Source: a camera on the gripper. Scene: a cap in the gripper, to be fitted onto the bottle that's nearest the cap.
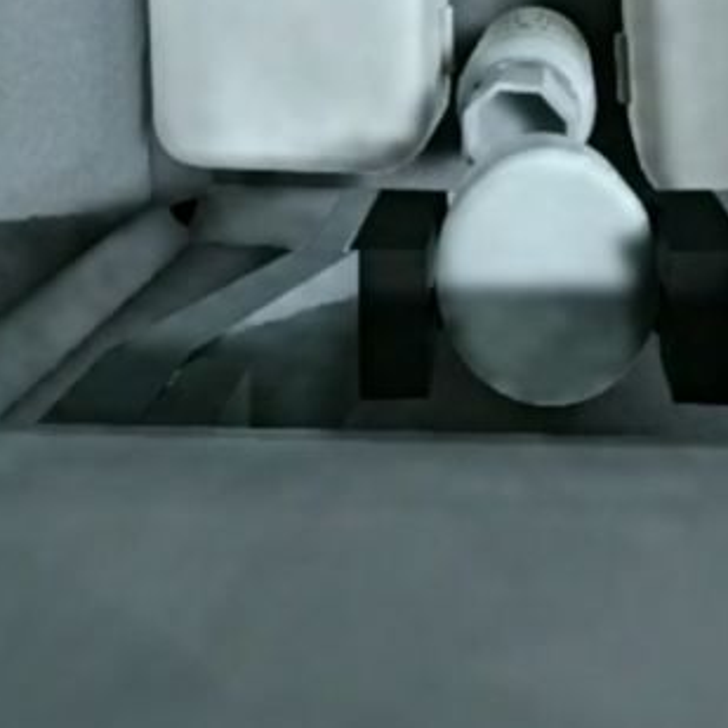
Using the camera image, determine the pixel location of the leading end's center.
[542, 234]

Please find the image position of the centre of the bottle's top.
[517, 139]

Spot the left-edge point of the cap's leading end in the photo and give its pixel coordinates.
[448, 218]

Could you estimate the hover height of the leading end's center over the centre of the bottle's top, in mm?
25.9 mm

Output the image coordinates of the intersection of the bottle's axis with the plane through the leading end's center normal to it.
[502, 214]

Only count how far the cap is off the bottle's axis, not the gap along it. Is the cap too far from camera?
Yes

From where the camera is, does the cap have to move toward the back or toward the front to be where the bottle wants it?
front

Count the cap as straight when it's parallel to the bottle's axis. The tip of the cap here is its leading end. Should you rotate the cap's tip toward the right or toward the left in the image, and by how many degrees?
Toward the right, 3°

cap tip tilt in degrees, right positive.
-3

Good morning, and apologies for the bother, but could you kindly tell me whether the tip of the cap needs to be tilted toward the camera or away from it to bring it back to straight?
Toward

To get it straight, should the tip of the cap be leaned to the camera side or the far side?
Lean it 16° to the camera side.
